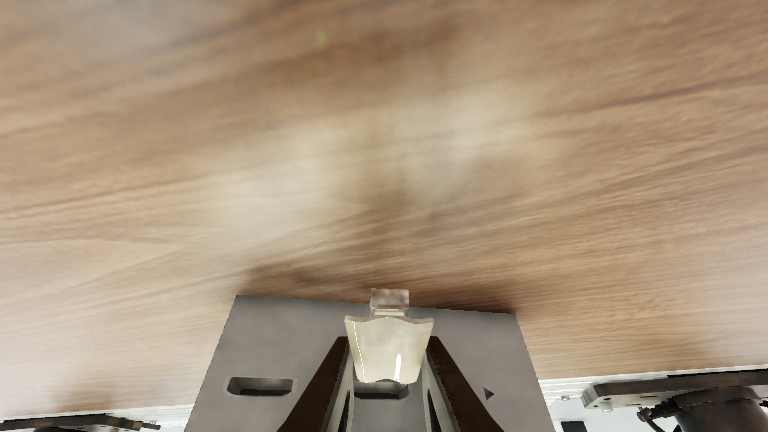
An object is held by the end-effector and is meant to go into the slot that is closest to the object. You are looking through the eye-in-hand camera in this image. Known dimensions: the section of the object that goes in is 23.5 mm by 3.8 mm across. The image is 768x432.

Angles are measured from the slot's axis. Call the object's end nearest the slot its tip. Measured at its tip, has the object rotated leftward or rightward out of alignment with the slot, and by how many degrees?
Rightward, 9°
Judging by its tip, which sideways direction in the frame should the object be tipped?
Left
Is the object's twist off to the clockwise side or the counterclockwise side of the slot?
clockwise
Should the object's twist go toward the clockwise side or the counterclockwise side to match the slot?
counterclockwise
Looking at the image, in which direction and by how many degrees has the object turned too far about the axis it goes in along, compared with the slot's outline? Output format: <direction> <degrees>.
clockwise 2
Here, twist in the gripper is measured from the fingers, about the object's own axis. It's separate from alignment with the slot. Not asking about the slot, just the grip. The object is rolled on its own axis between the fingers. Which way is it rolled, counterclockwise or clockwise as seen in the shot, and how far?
Clockwise, 2°
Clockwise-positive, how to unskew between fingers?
-2°
